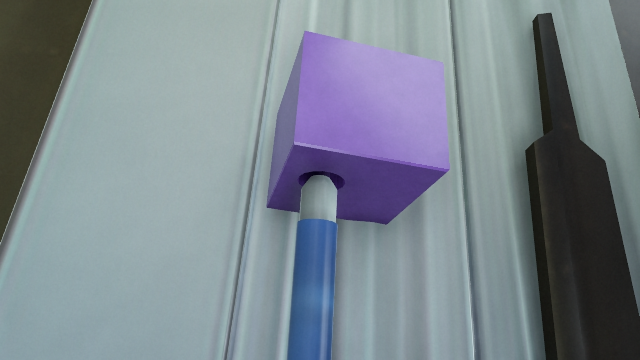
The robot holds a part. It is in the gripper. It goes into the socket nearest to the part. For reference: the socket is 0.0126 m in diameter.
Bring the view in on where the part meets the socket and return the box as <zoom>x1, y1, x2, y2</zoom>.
<zoom>230, 90, 430, 290</zoom>
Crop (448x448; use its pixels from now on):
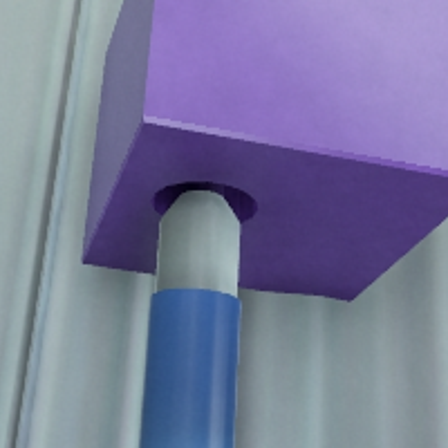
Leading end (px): (201, 198)
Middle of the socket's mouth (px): (204, 205)
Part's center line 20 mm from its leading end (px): (191, 372)
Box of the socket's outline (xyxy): [150, 181, 258, 227]
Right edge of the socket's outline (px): (258, 209)
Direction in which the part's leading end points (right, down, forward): [0.06, -0.94, 0.34]
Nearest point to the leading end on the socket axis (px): (203, 221)
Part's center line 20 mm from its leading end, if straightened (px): (190, 368)

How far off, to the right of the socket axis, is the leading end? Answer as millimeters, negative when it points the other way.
-0.4

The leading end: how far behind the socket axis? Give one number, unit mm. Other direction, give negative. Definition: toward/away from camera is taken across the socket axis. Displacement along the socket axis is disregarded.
-6.4

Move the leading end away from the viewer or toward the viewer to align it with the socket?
Away

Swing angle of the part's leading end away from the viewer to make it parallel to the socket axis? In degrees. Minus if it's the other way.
5

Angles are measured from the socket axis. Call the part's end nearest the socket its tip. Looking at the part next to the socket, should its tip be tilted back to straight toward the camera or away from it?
Its tip should be tilted back away from the camera.
